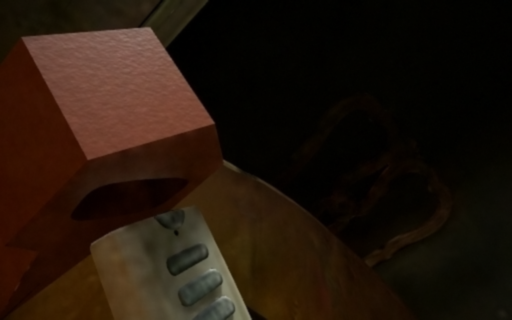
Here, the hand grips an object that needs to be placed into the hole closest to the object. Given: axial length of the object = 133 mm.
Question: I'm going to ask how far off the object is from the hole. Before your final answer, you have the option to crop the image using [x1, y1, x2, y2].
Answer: [0, 50, 270, 320]
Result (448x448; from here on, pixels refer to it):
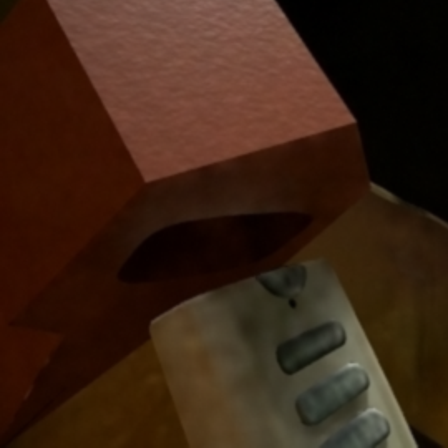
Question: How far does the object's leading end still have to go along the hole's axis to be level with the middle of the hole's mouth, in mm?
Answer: 10 mm
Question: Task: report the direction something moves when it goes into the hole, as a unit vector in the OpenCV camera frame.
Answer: [-0.55, -0.80, 0.26]
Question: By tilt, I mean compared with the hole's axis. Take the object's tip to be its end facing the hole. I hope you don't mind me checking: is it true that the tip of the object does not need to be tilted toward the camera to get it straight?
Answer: Yes
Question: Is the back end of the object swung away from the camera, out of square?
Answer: Yes
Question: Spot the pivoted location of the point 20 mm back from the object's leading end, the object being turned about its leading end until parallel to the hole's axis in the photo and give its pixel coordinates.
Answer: (288, 363)
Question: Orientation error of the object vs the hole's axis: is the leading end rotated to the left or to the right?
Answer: Right
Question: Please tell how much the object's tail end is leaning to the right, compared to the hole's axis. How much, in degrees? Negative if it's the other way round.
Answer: -6
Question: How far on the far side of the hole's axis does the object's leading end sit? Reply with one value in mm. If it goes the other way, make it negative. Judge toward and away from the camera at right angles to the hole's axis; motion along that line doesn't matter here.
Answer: 1
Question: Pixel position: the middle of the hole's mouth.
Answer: (225, 245)
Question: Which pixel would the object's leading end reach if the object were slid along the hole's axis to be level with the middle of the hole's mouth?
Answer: (223, 247)
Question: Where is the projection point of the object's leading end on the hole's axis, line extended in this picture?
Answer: (246, 282)
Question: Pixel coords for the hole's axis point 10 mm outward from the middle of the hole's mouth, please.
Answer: (246, 283)
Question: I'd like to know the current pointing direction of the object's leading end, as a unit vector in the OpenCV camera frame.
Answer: [-0.42, -0.90, 0.12]
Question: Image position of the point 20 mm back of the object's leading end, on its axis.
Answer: (279, 369)
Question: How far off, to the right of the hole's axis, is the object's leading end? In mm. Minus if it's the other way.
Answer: -1
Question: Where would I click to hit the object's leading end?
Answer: (243, 284)
